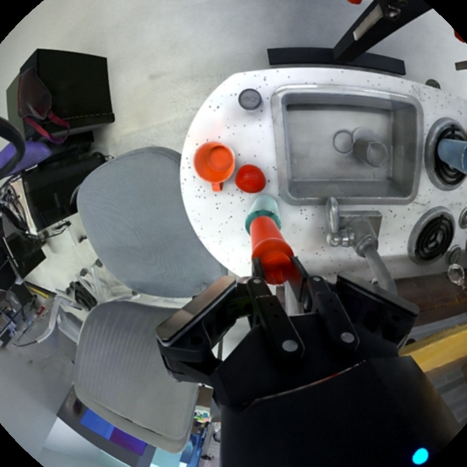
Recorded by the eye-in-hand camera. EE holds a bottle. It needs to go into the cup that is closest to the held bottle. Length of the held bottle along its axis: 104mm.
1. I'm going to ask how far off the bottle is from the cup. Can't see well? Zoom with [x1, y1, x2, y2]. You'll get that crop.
[180, 150, 330, 300]
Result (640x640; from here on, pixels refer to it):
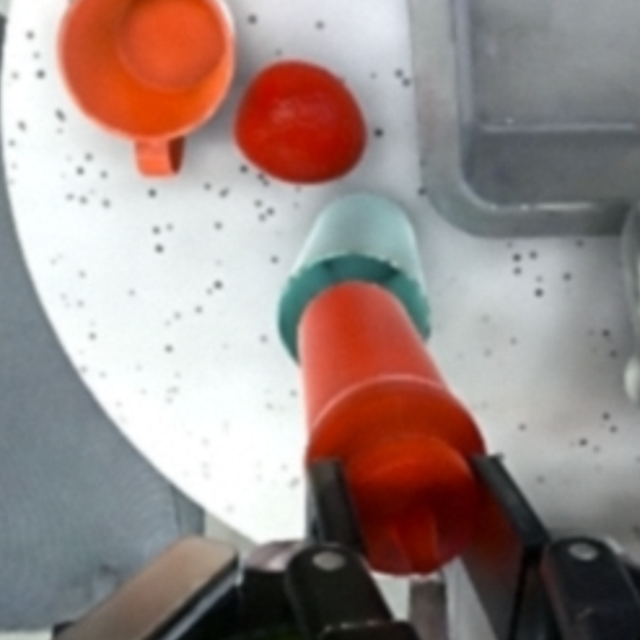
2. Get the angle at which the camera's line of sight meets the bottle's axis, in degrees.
24
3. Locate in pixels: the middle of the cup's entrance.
(353, 323)
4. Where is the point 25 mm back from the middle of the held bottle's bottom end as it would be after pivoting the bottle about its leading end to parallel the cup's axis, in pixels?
(347, 381)
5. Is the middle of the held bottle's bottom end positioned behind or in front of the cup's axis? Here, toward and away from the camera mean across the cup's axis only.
in front
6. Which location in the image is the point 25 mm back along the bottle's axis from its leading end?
(365, 372)
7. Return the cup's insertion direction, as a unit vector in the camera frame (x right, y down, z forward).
[0.18, -0.50, 0.85]
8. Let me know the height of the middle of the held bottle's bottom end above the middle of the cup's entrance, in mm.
28
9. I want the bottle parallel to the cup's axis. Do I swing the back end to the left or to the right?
left
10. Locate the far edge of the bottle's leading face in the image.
(348, 384)
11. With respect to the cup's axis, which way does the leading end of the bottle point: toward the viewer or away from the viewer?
away
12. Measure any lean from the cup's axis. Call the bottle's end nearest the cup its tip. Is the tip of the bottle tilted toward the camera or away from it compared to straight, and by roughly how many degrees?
Away from the camera, 7°
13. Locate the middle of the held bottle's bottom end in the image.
(353, 333)
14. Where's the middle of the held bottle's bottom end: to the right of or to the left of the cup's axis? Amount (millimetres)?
0 mm
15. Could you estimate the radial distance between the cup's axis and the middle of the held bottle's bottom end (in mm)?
12
